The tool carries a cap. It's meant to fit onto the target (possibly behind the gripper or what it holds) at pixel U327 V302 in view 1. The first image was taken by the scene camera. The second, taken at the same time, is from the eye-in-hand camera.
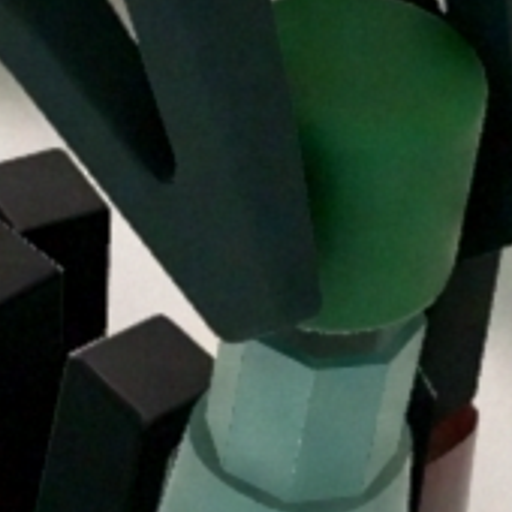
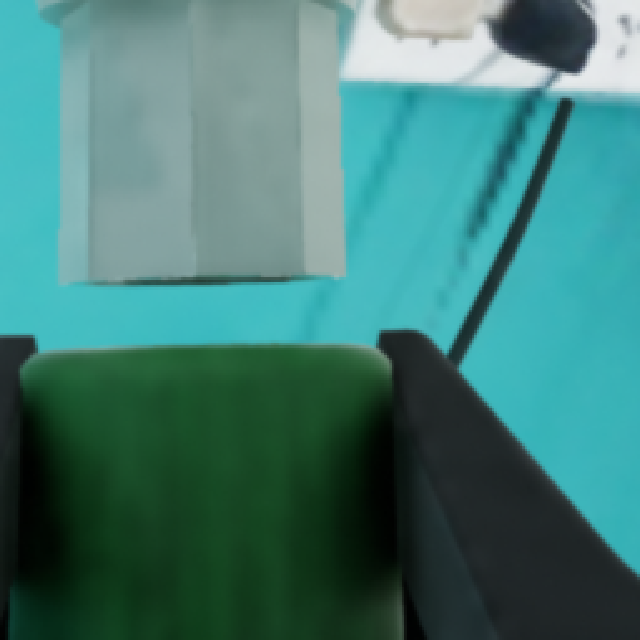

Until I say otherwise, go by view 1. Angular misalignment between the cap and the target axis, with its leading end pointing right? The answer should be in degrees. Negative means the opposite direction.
1
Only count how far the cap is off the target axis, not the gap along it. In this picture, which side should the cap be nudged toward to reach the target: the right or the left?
It should be nudged toward the right.
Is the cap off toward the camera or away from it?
away
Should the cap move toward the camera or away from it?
toward
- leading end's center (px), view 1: (324, 255)
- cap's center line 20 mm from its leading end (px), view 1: (353, 76)
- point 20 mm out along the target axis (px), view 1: (362, 129)
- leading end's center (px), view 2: (205, 348)
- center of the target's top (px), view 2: (202, 280)
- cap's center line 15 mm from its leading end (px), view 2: (206, 616)
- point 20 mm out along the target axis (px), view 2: (206, 628)
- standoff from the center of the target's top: 4.0 mm
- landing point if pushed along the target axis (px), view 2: (205, 279)
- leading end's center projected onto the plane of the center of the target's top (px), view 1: (317, 288)
